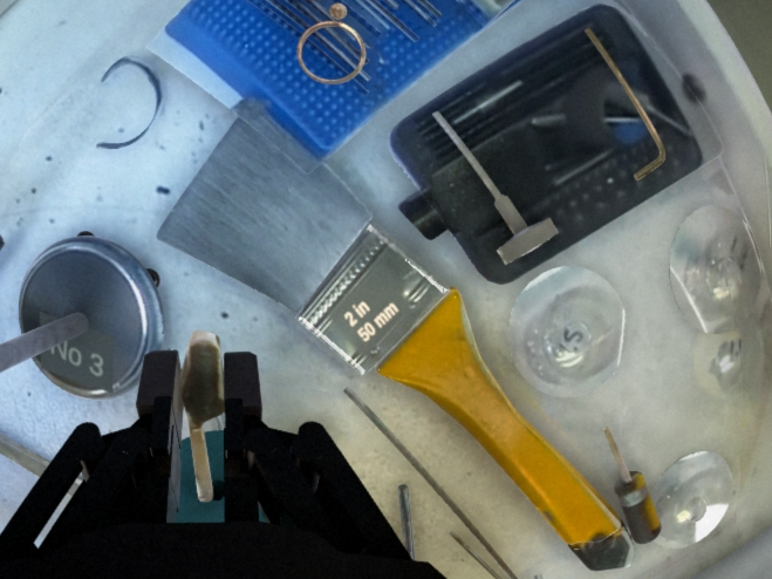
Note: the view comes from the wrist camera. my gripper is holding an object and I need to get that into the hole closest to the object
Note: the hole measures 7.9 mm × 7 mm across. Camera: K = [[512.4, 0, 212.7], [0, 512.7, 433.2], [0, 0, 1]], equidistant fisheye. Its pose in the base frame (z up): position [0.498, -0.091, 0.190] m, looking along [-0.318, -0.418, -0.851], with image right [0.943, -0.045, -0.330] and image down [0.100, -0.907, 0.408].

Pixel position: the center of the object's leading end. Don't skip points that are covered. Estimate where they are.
(205, 496)

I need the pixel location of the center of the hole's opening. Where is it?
(214, 489)

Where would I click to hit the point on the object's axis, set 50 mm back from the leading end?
(191, 386)

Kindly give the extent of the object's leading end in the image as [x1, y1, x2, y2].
[199, 489, 212, 503]

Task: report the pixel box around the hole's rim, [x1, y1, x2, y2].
[201, 478, 228, 501]

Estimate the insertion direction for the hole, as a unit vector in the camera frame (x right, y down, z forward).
[0.14, 0.60, 0.79]

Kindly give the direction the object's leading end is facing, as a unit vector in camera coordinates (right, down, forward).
[0.07, 0.66, 0.75]

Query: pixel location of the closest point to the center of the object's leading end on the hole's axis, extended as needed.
(214, 489)

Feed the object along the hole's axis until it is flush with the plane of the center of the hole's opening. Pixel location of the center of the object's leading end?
(206, 496)

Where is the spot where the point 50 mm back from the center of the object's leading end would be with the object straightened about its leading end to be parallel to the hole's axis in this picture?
(176, 396)

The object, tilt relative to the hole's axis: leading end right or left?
Left

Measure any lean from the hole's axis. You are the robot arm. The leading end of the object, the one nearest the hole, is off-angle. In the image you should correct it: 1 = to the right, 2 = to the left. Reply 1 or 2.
1

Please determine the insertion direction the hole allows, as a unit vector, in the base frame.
[-0.06, -0.88, -0.47]

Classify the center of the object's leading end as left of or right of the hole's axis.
Left

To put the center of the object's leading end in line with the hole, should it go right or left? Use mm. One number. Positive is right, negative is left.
3.4

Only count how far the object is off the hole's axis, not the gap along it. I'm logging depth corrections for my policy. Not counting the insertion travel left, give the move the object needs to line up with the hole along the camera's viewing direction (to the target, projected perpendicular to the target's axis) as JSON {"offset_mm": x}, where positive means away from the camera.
{"offset_mm": 1.7}

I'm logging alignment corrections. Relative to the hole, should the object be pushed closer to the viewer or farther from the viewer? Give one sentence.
It should be pushed farther from the viewer.

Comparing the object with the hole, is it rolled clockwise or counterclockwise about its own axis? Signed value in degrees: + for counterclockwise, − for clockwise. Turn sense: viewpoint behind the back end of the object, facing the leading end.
19

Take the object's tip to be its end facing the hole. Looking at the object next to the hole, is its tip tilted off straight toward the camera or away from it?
Its tip is tilted off toward the camera.

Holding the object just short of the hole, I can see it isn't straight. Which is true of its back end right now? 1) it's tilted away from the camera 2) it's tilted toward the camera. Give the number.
1

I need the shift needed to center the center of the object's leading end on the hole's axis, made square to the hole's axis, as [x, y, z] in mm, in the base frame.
[2.1, 1.4, -2.8]

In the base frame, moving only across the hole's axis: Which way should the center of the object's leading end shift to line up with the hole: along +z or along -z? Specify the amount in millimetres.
-z, 2.8 mm
